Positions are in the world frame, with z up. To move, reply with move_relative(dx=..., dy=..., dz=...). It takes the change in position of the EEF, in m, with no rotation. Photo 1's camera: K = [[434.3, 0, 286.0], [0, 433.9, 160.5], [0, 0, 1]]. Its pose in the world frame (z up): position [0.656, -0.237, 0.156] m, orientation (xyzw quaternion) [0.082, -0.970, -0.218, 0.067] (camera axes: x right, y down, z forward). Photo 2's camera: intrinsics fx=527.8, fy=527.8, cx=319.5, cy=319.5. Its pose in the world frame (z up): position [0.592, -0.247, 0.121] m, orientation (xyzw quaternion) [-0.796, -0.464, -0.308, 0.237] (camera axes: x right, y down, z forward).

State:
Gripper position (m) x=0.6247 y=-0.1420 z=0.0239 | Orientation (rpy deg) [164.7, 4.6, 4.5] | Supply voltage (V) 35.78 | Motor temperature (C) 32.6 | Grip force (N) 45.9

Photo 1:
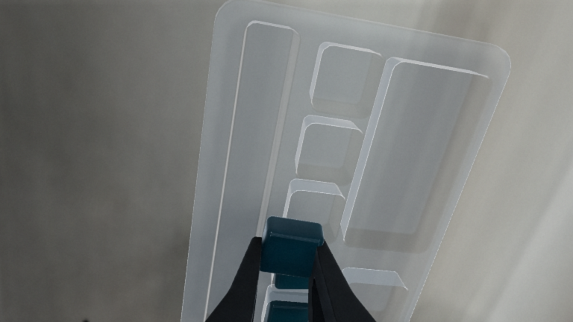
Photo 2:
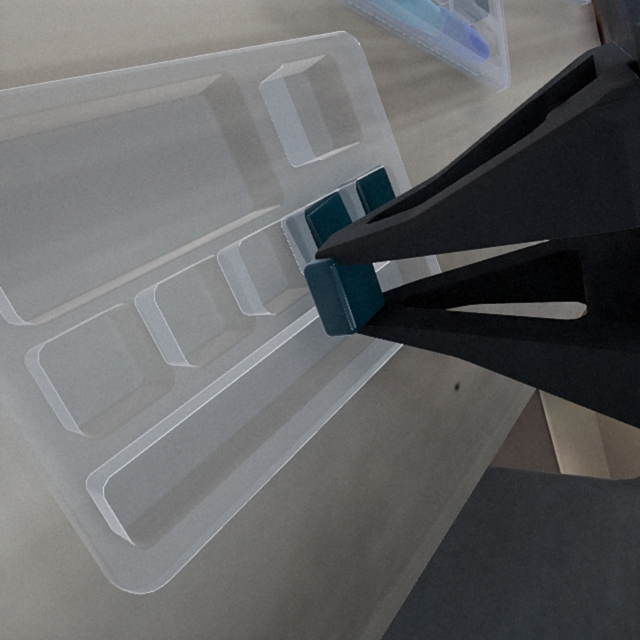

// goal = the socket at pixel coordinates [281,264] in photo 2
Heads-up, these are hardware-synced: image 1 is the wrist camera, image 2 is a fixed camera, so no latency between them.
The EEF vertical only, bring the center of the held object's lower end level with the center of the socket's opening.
move_relative(dx=0.0000, dy=0.0000, dz=-0.0113)

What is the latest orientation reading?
[164.7, 4.6, 4.5]
